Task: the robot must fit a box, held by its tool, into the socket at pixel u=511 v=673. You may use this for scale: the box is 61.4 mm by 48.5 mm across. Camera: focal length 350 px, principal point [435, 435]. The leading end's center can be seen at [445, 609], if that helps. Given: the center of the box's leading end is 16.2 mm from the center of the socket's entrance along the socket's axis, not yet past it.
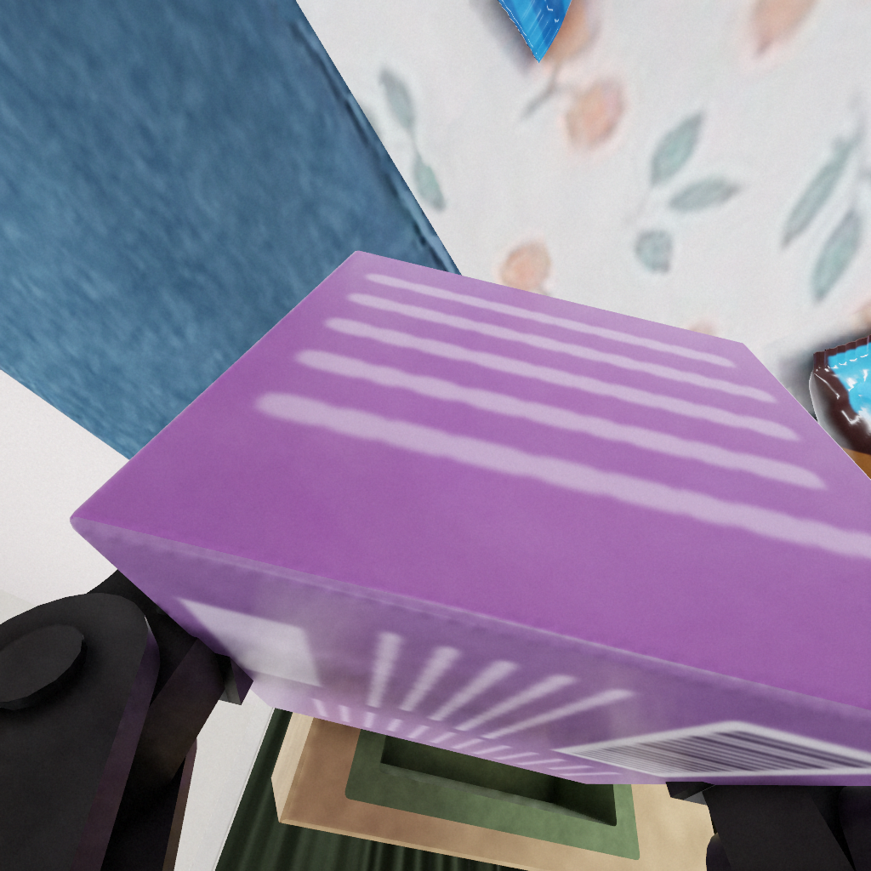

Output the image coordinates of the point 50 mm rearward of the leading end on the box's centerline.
[515, 480]

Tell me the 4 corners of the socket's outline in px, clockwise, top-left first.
[426, 549], [596, 611], [617, 827], [378, 771]

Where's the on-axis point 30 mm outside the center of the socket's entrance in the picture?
[589, 667]

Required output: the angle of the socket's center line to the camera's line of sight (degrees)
33°

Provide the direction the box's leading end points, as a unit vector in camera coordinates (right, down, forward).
[-0.17, 0.69, 0.70]

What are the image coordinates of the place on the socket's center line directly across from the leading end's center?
[548, 670]

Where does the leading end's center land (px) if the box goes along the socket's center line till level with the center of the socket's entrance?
[421, 620]

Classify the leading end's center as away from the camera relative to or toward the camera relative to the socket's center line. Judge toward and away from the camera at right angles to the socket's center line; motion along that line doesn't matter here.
Toward

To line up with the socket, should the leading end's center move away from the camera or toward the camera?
Away

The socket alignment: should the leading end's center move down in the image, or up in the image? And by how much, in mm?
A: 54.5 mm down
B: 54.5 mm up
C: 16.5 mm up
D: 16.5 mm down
D

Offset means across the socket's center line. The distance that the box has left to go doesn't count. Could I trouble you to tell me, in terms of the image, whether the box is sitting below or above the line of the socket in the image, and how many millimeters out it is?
Above, 16.5 mm

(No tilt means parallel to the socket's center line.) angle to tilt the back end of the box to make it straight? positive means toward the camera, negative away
-11°

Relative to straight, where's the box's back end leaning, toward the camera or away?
It's leaning toward the camera.

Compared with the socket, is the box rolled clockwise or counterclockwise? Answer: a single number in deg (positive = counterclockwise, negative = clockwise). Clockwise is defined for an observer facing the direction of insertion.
0
